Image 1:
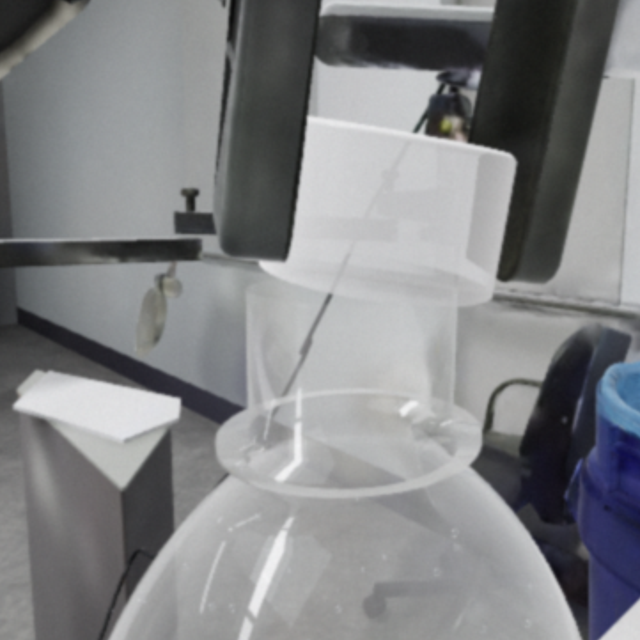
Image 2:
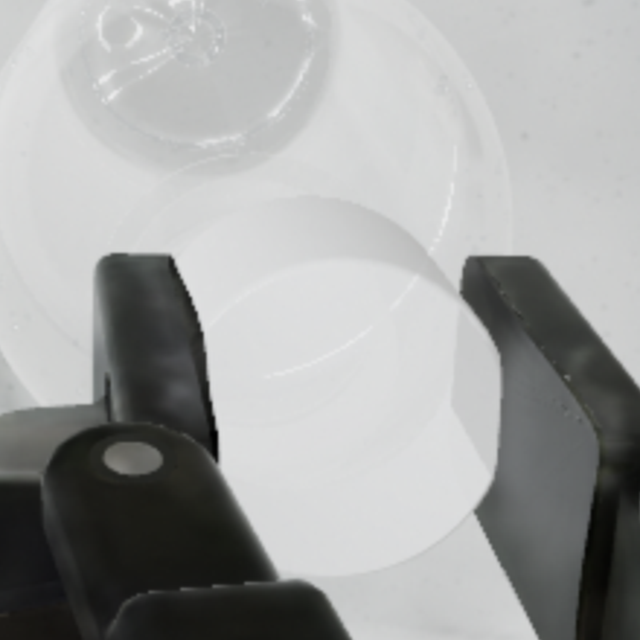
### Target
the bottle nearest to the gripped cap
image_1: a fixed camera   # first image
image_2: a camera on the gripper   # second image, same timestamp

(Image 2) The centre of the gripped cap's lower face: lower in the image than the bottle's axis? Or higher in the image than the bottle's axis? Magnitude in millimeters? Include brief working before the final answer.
Leading end at x=301, y=345, bottle at x=252, y=310
Gap along the axis ≈ 18.8 mm
Pushed straight on, it lands at x=287, y=296
Its miss has a component of 15.5 px up in the image
Scale that way ≈ 9.29 px/mm
Offset = 15.5 / 9.29 = 1.7 mm
Answer: 1.7 mm higher
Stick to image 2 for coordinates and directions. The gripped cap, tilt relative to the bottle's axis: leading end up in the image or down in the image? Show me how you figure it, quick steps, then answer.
Leading end at x=301, y=345
10 mm back along its center line: x=321, y=387
If it were straight, that would be at x=309, y=376
The difference has a component of 11.1 px down in the image
At about 10.88 px/mm, that's 11.1 / 10.88 = 1.0 mm
Its tail end leans asin(1.0 / 10) = 6° that way, so its leading end points up in the image
Answer: Up
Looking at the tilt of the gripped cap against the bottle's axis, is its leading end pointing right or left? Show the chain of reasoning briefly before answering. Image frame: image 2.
Leading end at x=301, y=345
10 mm back along its center line: x=321, y=387
If it were straight, that would be at x=309, y=376
The difference has a component of 11.8 px right
At about 11.36 px/mm, that's 11.8 / 11.36 = 1.0 mm
Its tail end leans asin(1.0 / 10) = 6° that way, so its leading end points left
Answer: Left
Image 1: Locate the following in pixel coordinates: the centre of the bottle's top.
x=353, y=423
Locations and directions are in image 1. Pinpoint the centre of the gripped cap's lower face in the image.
x=379, y=275
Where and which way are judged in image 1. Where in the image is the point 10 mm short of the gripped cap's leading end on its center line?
x=390, y=198
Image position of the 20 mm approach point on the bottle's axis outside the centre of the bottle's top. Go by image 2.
x=263, y=365
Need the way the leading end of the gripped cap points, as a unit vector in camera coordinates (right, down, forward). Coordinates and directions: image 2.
[0.01, -0.21, 0.98]
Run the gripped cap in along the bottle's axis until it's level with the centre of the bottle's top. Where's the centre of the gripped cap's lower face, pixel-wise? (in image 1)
x=377, y=415
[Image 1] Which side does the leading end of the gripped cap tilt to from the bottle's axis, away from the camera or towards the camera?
Away
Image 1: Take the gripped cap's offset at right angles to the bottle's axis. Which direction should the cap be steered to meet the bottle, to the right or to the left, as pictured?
It should be steered to the left.
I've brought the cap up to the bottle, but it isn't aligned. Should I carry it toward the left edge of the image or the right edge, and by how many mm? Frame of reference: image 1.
The left edge, 3.1 mm
